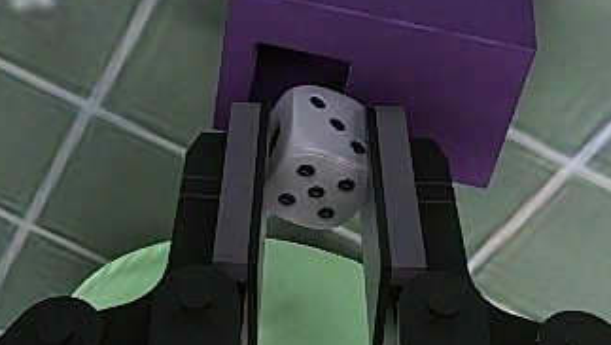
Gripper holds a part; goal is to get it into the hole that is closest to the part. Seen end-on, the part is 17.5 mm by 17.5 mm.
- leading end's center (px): (315, 122)
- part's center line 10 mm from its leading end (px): (316, 161)
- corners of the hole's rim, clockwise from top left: (254, 41), (353, 62), (336, 136), (242, 115)
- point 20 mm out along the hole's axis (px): (278, 167)
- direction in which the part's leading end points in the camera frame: [0.01, -0.54, 0.84]
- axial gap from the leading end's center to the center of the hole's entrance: 2 mm
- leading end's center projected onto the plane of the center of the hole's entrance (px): (317, 113)
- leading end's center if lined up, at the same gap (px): (294, 98)
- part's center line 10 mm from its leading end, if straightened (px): (307, 160)

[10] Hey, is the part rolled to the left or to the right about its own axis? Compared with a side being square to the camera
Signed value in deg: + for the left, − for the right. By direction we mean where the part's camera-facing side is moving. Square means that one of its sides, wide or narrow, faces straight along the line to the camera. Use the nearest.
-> -27

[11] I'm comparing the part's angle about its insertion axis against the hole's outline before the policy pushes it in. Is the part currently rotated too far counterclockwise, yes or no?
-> No.

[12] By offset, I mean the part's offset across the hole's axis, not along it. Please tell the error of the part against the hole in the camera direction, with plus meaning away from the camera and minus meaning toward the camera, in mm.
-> +5 mm

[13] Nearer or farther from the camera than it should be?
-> farther

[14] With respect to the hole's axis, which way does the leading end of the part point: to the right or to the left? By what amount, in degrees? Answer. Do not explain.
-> 8° left

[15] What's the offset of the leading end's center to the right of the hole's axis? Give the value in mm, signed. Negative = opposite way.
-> 5

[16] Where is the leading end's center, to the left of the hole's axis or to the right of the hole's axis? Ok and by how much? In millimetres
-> 5 mm right
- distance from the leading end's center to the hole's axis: 7 mm
